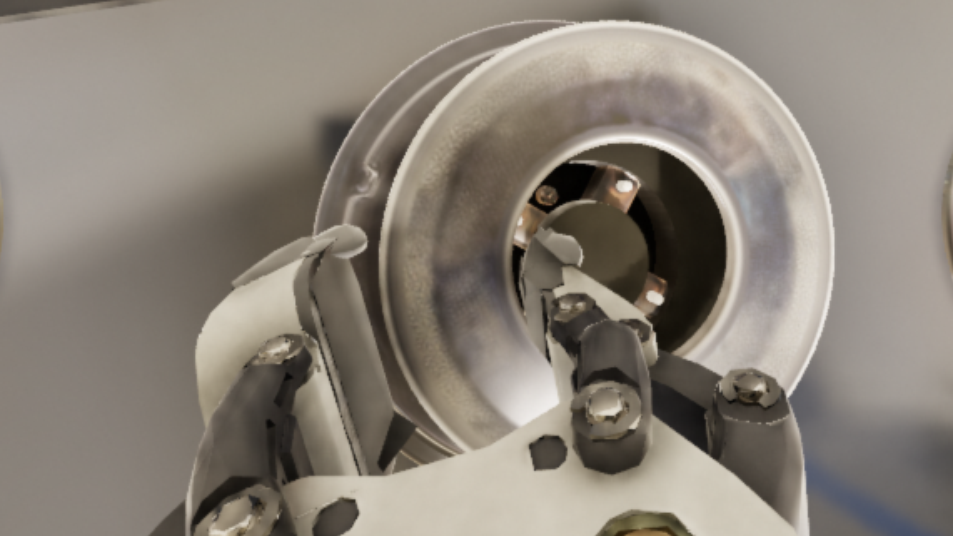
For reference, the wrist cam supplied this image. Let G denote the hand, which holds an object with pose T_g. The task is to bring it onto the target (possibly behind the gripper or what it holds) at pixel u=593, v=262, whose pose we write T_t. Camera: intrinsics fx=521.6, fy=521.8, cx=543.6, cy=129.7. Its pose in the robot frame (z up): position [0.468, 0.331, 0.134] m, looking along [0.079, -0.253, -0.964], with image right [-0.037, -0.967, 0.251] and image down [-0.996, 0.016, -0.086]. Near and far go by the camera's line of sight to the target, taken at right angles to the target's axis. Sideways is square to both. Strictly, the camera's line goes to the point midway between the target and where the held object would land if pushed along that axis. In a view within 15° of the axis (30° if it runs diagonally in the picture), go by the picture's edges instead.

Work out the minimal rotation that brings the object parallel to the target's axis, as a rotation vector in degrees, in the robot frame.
[5, 3, 0]
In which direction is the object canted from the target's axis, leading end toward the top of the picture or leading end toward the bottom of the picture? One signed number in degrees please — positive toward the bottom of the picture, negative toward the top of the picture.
-5
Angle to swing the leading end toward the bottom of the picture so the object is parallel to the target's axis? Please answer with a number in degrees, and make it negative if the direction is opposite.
5
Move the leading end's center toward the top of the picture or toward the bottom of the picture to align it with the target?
down
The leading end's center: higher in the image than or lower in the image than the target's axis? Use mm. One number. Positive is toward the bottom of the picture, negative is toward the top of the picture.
-6
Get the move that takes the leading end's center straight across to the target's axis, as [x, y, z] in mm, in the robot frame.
[-5.9, 0.9, 0.0]
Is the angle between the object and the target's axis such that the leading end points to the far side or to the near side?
far side
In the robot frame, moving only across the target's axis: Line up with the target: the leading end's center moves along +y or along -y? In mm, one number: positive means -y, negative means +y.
-1
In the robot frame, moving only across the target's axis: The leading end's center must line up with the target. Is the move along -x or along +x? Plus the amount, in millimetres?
6 mm -x
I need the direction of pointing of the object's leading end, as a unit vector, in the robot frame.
[0.06, -0.08, -1.00]
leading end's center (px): x=622, y=254
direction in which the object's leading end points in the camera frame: [-0.18, 0.03, 0.98]
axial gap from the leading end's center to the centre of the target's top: 23 mm
